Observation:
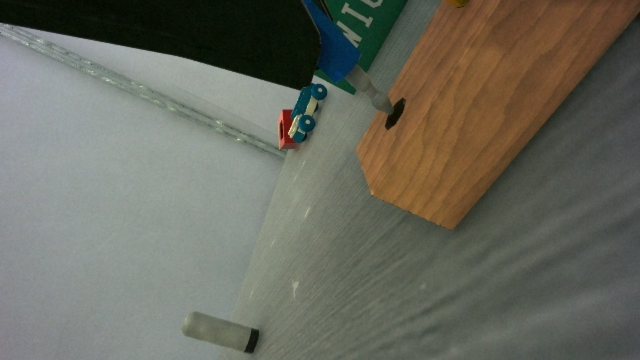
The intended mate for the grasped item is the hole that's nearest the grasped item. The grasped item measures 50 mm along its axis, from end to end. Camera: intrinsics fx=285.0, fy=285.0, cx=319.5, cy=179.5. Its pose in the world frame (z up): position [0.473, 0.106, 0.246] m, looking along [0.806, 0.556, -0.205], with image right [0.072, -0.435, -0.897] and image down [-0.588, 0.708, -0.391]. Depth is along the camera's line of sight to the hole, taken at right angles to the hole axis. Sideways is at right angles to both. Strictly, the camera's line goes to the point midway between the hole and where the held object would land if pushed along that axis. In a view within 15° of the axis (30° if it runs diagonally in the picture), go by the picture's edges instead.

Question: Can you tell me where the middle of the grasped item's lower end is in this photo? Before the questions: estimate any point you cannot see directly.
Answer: [392, 112]
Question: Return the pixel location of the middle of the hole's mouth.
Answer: [395, 114]
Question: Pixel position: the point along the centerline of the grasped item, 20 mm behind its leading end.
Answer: [339, 59]
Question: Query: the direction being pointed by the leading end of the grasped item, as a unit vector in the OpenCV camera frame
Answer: [0.74, 0.56, 0.38]
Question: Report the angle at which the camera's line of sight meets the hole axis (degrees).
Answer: 70.6°
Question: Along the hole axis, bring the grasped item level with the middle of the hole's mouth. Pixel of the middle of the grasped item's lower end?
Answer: [395, 114]
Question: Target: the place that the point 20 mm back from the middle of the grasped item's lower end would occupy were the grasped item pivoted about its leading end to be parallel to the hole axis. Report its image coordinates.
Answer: [325, 78]
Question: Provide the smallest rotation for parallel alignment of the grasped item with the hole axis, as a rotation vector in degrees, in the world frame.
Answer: [-17, 2, 0]
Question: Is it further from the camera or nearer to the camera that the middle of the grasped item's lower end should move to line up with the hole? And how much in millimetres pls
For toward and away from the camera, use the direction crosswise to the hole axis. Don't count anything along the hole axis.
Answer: further, 0.2 mm
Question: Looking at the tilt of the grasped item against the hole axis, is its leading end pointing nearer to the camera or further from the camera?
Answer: further
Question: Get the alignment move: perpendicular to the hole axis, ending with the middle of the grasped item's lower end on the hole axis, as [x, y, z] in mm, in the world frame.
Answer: [0.2, 0.0, 0.0]
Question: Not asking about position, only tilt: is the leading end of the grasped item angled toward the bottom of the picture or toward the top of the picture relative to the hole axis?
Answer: down
